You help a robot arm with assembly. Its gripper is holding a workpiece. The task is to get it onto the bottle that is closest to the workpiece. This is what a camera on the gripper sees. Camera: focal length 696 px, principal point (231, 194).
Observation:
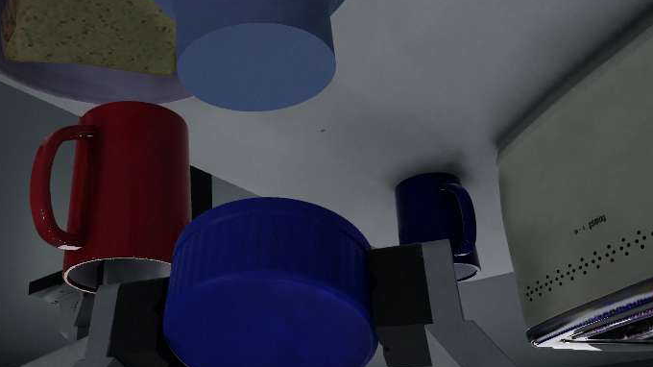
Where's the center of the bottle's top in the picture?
(257, 71)

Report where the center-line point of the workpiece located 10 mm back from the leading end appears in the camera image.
(270, 307)

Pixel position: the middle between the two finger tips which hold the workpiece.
(273, 272)

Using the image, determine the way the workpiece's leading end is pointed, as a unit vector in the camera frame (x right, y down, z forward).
[0.09, -0.70, 0.71]

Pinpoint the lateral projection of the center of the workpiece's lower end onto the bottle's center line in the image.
(266, 258)

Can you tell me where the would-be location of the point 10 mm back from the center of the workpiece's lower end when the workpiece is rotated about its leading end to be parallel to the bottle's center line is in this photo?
(275, 315)

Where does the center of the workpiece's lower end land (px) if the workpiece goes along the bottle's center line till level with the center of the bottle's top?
(263, 85)

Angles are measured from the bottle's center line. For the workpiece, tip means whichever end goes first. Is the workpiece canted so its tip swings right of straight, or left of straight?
Right

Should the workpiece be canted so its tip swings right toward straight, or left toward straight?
Left

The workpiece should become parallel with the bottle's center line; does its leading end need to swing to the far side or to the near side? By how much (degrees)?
22° to the near side

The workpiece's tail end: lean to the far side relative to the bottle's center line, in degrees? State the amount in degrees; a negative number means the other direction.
-22

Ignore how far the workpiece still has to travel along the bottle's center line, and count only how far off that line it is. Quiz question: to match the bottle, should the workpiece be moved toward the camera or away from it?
Toward it
